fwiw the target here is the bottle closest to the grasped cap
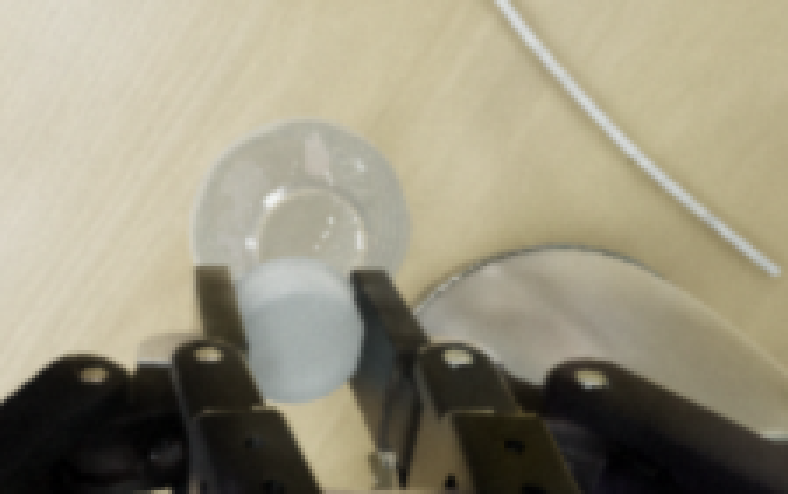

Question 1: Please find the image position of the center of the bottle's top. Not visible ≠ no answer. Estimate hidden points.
(309,244)
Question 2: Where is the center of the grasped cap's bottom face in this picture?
(288,320)
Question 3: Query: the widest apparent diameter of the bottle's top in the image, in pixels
108
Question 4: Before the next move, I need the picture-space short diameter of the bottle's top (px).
102
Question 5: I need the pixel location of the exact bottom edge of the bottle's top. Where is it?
(306,296)
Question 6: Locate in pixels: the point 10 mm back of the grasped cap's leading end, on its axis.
(295,344)
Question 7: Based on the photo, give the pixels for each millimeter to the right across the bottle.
4.2
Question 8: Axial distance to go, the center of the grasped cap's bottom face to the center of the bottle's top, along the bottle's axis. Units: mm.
Hard to tell from nearly end-on: roughly 19 to 40 mm. A look from the side would help.
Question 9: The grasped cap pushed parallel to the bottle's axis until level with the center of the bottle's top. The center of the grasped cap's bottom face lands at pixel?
(280,295)
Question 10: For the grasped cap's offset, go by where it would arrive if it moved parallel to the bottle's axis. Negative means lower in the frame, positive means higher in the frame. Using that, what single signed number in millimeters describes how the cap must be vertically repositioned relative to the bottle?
+12.7 mm
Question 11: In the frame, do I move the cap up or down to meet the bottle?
up
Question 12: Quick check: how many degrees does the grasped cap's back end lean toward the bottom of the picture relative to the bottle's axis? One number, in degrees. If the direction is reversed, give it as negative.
18
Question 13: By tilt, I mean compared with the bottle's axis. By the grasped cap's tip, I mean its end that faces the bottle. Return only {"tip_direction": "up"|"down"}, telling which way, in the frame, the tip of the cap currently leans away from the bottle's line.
{"tip_direction": "up"}
